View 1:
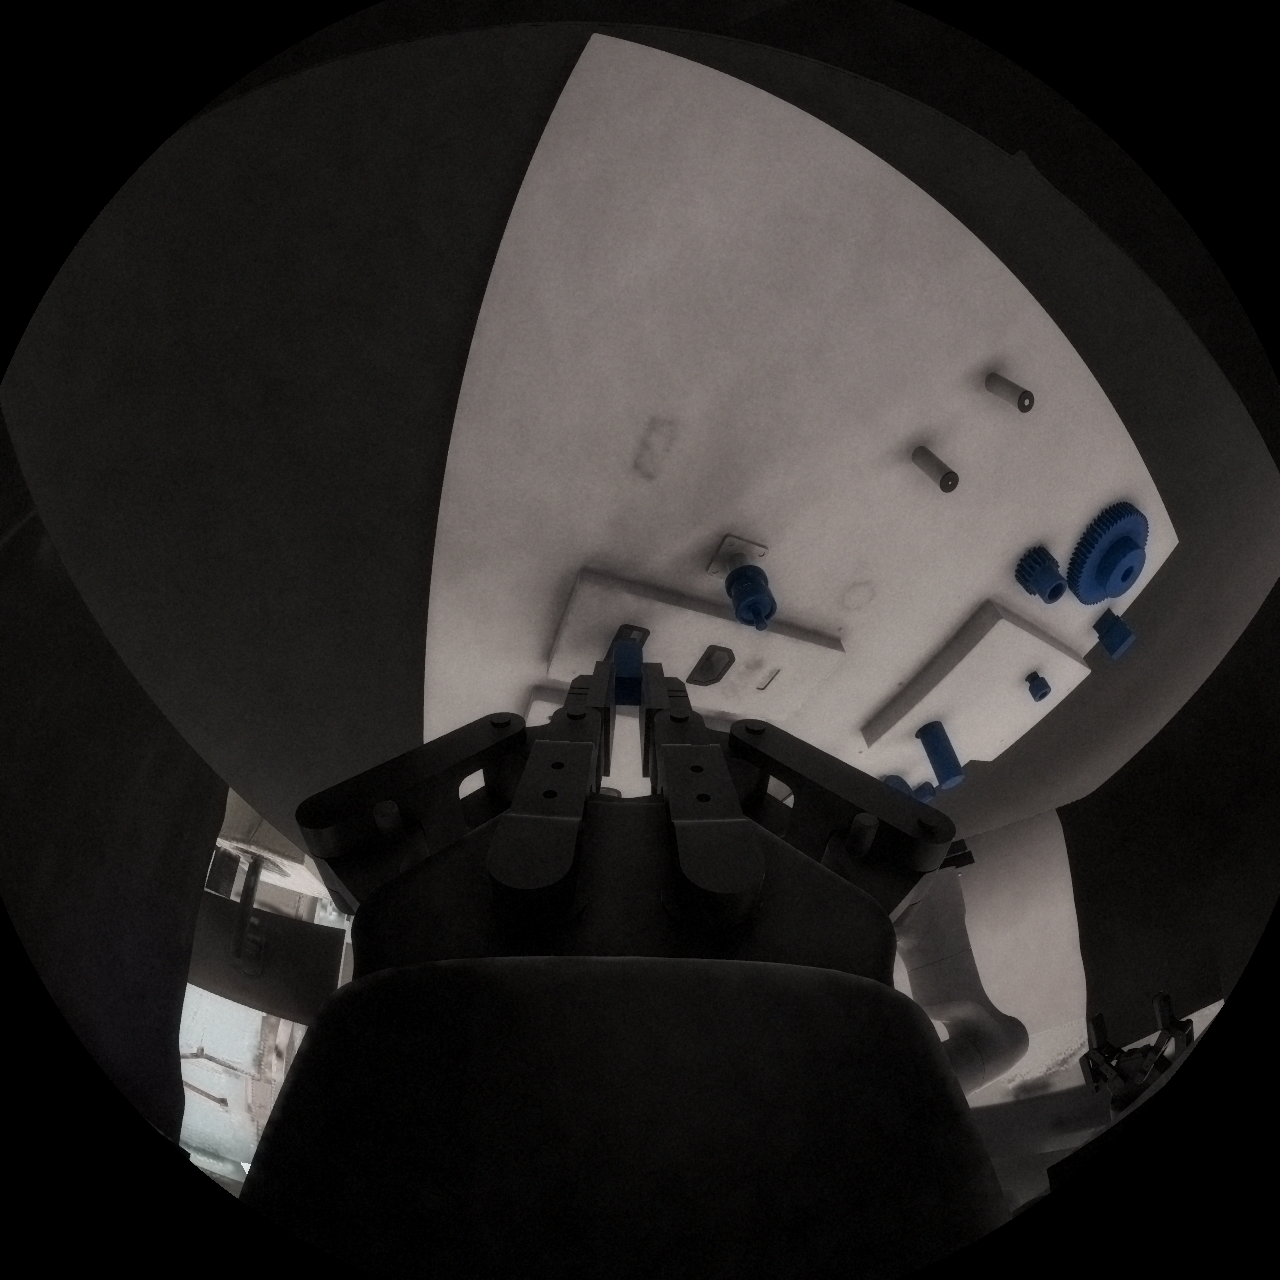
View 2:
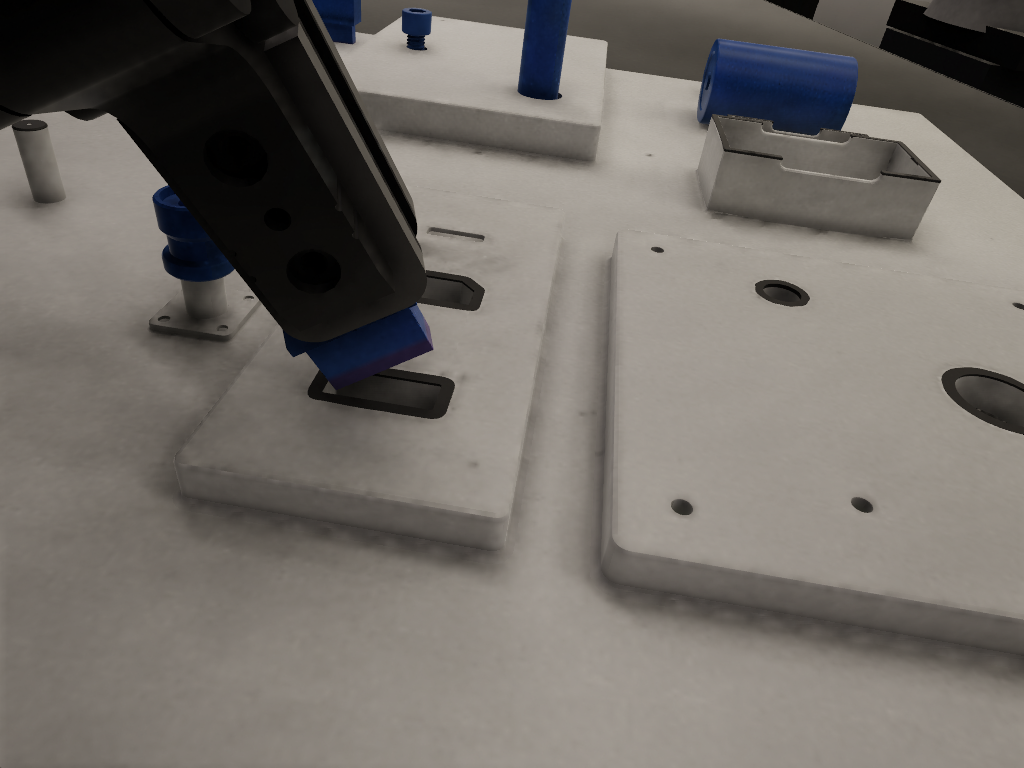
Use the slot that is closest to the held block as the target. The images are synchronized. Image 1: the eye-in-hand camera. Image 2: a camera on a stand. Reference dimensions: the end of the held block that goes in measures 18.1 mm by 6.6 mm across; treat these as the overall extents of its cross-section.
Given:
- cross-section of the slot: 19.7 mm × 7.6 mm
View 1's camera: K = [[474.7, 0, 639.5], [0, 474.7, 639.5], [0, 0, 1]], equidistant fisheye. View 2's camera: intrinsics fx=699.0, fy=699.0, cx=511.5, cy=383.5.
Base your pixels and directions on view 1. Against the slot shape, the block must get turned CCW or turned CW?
CW
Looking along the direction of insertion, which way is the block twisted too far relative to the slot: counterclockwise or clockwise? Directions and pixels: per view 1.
counterclockwise
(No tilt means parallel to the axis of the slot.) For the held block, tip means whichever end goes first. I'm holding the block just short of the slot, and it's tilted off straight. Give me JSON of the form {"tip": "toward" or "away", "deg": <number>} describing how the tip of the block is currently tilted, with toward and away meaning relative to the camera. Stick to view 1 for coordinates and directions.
{"tip": "away", "deg": 27}
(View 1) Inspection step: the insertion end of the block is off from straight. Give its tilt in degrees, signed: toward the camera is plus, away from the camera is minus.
-27°
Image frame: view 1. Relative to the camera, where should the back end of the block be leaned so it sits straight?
Away from the camera
